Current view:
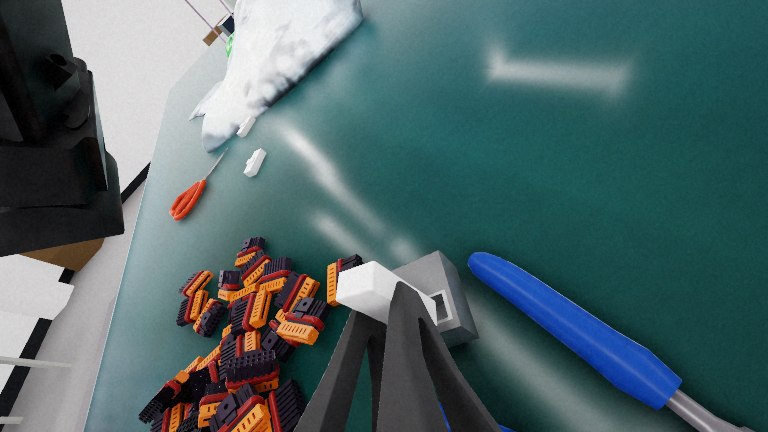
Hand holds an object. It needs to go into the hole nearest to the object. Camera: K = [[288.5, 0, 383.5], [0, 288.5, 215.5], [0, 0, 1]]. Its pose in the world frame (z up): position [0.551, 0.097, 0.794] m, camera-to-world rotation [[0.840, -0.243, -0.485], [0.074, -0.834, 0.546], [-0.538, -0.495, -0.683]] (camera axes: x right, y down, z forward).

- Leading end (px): (420, 317)
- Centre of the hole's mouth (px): (428, 310)
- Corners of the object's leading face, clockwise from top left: (404, 309), (436, 301), (438, 327), (404, 333)
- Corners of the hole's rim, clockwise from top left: (410, 304), (441, 293), (448, 317), (415, 328)
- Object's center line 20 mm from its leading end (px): (396, 304)
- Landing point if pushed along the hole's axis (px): (436, 326)
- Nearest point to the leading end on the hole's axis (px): (412, 300)

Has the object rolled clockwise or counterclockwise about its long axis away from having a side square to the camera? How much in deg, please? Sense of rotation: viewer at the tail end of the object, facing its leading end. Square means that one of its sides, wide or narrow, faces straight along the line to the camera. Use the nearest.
34.2° counterclockwise

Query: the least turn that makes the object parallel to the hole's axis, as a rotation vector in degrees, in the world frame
[2, 4, 0]

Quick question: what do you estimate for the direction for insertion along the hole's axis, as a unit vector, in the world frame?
[0.00, 0.00, -1.00]

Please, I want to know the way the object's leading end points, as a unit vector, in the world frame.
[0.08, -0.04, -1.00]

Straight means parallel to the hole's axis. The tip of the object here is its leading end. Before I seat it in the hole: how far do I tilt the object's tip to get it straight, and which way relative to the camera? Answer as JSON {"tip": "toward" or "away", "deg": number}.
{"tip": "away", "deg": 5.0}

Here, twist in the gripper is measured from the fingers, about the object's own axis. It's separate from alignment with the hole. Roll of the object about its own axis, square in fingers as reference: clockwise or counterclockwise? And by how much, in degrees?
7.6° clockwise

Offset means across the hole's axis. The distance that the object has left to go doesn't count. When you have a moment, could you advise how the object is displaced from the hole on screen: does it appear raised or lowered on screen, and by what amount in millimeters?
Lowered, 4.9 mm

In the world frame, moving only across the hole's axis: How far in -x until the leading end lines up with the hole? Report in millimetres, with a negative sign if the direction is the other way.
4.3

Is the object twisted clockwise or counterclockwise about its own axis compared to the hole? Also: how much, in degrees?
8.7° clockwise

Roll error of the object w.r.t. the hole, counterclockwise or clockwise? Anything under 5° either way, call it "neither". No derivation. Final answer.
Clockwise

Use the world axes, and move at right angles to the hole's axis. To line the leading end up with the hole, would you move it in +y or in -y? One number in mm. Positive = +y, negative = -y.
8.4

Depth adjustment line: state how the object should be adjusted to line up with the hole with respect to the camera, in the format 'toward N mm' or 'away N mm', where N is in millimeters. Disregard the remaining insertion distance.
away 8.0 mm

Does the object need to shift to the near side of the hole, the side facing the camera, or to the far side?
far
